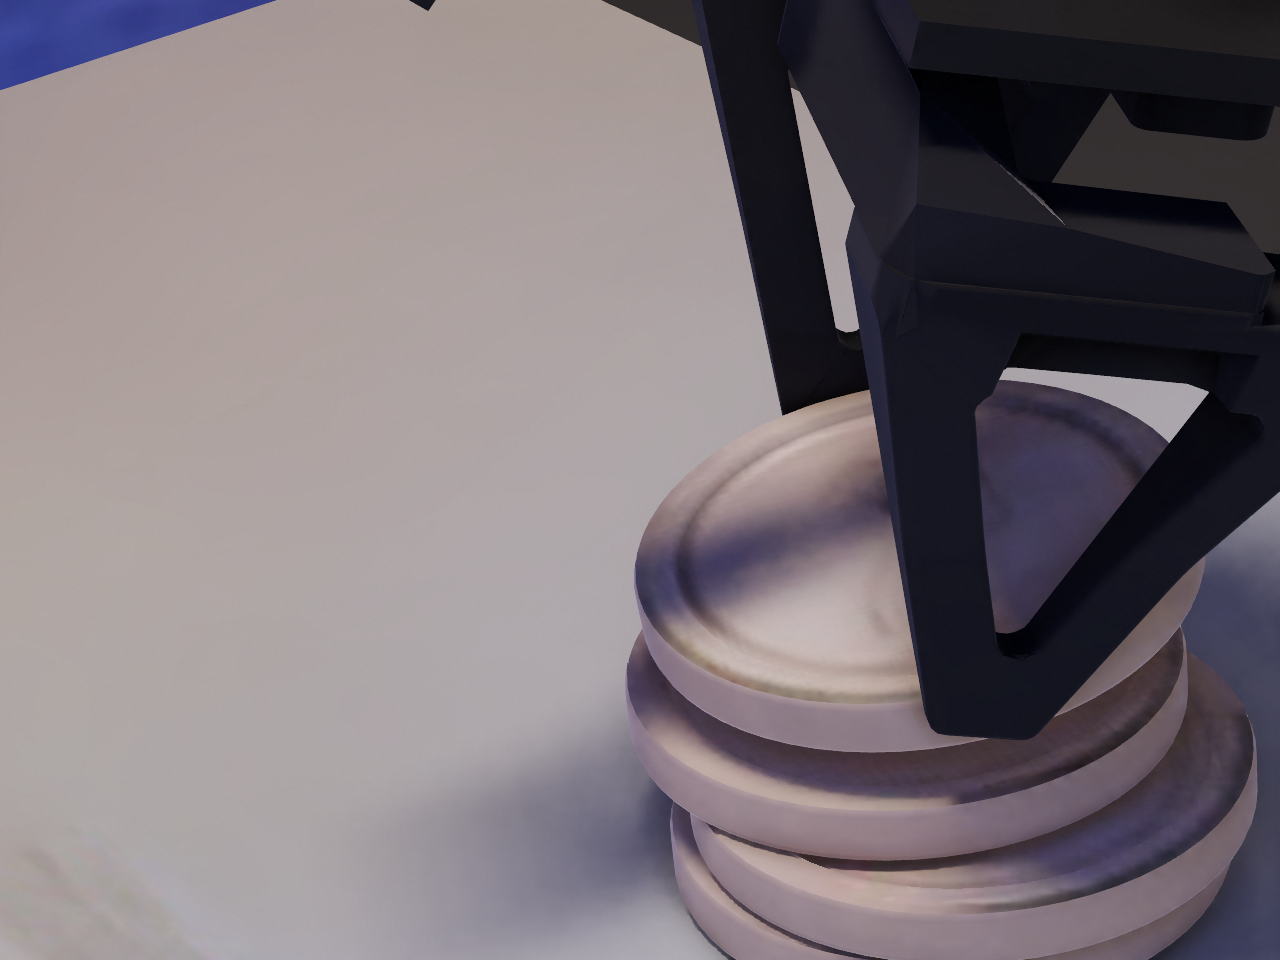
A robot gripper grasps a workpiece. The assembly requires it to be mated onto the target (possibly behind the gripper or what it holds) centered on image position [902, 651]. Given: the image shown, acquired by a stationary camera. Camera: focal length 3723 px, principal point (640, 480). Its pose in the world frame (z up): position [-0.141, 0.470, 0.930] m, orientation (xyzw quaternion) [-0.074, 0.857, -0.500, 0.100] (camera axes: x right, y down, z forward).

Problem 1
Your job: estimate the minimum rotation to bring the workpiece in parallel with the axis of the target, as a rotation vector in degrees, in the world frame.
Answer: [5, -3, 0]
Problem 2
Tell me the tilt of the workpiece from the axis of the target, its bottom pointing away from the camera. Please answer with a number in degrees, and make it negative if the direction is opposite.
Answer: 4
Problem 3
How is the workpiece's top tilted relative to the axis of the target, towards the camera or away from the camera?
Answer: towards
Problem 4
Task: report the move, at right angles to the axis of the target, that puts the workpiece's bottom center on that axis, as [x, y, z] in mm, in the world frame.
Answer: [3.1, 1.6, 0.0]
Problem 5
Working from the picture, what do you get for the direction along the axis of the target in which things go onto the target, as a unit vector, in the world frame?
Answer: [0.00, 0.00, -1.00]
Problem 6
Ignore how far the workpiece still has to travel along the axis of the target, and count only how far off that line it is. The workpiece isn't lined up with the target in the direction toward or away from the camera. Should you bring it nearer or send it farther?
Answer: Nearer
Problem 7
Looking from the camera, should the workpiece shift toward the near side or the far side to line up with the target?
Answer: Near side
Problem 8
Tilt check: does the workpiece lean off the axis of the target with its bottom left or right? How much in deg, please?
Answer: right, 4°
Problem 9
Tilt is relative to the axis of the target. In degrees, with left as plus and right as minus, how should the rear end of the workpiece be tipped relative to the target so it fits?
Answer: -4°
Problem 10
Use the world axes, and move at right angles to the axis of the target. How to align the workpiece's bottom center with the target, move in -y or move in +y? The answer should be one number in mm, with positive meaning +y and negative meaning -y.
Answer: 2
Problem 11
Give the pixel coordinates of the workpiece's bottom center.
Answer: (921, 581)
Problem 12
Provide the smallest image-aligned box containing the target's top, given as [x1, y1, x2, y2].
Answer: [625, 512, 1183, 809]
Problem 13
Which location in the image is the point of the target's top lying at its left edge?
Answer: (622, 670)
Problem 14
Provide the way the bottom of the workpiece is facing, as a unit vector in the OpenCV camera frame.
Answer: [0.17, 0.83, 0.53]
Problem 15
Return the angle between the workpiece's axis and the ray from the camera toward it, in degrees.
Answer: 55°
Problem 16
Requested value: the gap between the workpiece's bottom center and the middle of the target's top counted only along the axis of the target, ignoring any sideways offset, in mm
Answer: 11 mm
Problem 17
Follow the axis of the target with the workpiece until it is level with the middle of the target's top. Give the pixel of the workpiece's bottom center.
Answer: (926, 646)
